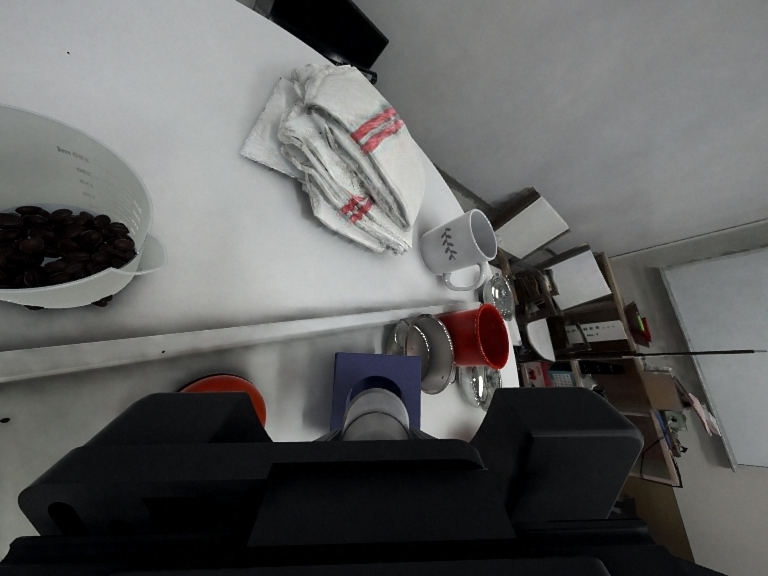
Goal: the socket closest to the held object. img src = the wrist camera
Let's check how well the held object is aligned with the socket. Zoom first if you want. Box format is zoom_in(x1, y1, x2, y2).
zoom_in(320, 350, 450, 480)
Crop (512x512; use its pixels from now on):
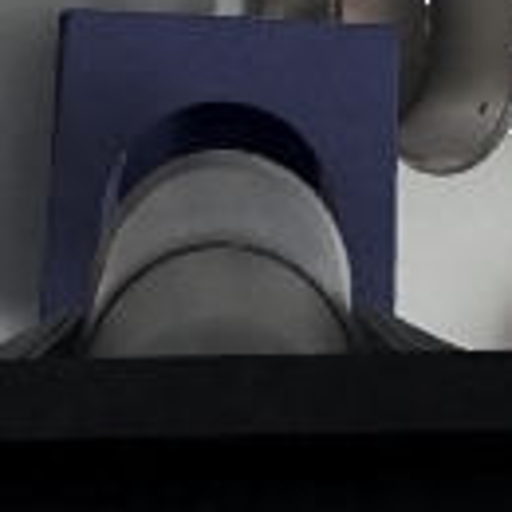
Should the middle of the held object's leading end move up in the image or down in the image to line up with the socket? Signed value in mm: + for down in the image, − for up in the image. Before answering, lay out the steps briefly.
Leading end at [221, 285], socket at [219, 225]
Gap along the axis ≈ 32.4 mm
Pushed straight in, it lands at [220, 245]
Its miss has a component of 19.1 px down in the image
Scale that way ≈ 5.16 px/mm
Offset = 19.1 / 5.16 = 3.7 mm
Answer: -3.7
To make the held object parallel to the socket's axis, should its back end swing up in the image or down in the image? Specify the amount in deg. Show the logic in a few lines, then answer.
Leading end at [221, 285]
30 mm back along its center line: [220, 342]
If it were straight, that would be at [222, 339]
The difference has a component of 3.5 px down in the image
At about 7.45 px/mm, that's 3.5 / 7.45 = 0.5 mm
Its back end leans asin(0.5 / 30) = 1° that way, so its leading end points up in the image
Answer: 1° up
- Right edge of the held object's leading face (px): [349, 285]
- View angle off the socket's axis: 11°
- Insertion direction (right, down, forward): [-0.03, 0.25, 0.97]
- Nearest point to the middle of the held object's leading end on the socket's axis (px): [220, 263]
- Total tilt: 1°
